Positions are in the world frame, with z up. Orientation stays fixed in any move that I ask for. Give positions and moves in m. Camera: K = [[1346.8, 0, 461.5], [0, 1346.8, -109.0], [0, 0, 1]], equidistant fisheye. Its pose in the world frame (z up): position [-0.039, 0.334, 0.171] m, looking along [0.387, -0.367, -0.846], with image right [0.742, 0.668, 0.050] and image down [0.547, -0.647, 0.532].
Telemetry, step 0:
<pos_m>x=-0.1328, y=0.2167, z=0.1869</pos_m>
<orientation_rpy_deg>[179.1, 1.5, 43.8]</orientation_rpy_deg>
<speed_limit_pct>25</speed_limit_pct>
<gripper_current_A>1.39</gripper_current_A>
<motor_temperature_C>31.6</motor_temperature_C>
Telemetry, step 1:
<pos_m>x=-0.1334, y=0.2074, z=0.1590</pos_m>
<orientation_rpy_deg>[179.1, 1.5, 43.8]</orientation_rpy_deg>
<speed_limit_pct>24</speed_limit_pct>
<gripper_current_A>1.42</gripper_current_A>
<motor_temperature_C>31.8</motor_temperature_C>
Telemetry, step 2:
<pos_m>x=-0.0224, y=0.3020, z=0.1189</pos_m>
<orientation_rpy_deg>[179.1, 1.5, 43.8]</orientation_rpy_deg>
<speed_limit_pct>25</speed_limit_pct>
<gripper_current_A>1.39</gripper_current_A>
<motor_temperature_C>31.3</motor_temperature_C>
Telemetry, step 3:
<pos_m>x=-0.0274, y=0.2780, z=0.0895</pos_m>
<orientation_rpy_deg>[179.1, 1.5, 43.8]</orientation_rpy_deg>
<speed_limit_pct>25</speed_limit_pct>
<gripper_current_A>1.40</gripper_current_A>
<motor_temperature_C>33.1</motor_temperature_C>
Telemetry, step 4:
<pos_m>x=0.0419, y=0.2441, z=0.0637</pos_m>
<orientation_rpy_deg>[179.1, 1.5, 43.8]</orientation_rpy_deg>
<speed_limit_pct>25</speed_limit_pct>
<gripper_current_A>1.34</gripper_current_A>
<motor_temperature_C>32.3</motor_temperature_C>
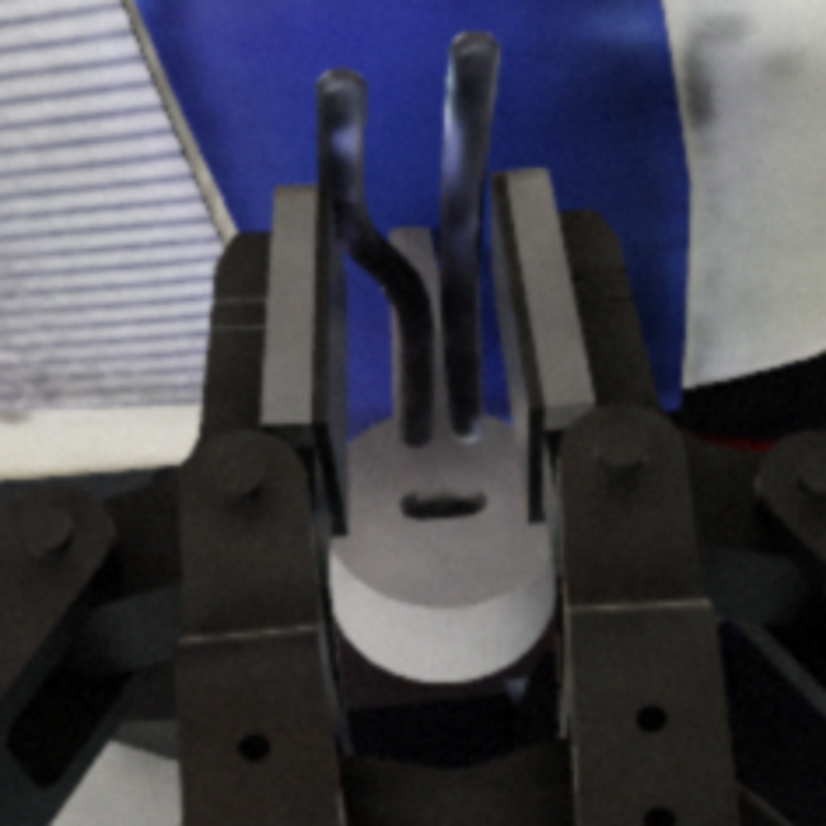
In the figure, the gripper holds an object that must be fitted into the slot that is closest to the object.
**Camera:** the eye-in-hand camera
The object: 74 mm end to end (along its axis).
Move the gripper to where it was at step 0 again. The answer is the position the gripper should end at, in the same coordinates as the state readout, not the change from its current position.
x=-0.1328, y=0.2167, z=0.1869
